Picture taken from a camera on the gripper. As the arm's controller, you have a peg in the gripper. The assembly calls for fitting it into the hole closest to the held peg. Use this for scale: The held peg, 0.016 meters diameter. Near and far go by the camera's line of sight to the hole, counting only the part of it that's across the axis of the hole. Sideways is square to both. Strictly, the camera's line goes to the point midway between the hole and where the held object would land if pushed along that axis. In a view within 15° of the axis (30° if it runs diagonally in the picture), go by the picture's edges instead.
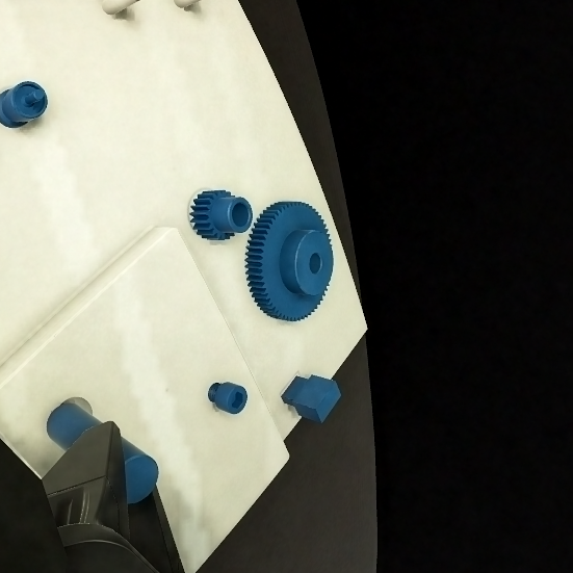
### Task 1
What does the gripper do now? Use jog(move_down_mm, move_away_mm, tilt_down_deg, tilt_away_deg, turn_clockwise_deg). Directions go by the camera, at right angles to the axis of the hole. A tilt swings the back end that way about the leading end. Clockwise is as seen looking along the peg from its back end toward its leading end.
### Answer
jog(-2.9, 5.1, -5, 1, 0)

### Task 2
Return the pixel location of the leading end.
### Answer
(66, 423)

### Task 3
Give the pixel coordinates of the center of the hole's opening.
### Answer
(73, 418)

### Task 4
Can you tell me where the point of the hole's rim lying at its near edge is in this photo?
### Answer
(57, 409)

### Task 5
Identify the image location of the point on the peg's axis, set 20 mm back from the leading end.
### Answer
(91, 443)

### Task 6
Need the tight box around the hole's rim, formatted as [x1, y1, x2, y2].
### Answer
[54, 397, 92, 440]

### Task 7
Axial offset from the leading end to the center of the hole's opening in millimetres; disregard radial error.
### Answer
4 mm

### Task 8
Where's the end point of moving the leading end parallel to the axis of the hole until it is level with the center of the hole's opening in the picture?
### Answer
(60, 420)

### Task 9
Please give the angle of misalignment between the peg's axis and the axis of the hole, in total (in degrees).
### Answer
5
